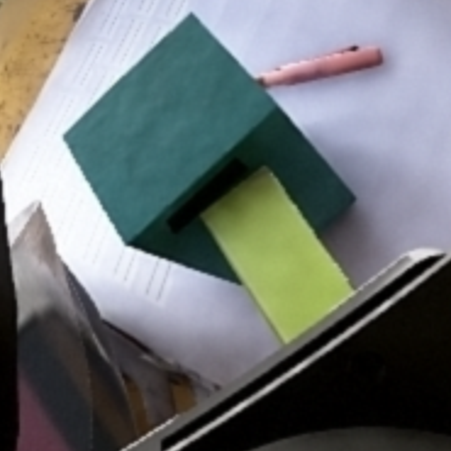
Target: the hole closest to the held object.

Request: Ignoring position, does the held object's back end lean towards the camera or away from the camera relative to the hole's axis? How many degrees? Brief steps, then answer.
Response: If it were straight, the held object would be seen about 62° from end-on
It's seen about 66° from end-on
Its back end leans 66 - 62 = 4° away from the camera, so its leading end points towards the camera
So: away, 4 degrees
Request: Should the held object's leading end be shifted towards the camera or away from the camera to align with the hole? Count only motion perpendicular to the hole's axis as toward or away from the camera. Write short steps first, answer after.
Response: Leading end at x=234, y=192, hole at x=204, y=197
Gap along the axis ≈ 2.2 mm
Pushed straight in, it lands at x=230, y=187
Its miss has a component of 7.5 px away from the camera
Scale that way ≈ 1.59 px/mm
Offset = 7.5 / 1.59 = 4.7 mm
So: towards
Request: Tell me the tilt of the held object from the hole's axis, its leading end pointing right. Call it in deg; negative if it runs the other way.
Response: 4
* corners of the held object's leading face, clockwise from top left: x=199, y=214, x=265, y=164, x=269, y=169, x=205, y=218
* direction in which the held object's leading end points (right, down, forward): [-0.53, -0.74, 0.43]
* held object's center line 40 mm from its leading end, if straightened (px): x=312, y=290
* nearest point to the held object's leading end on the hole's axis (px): x=208, y=202
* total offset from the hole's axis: 9.5 mm
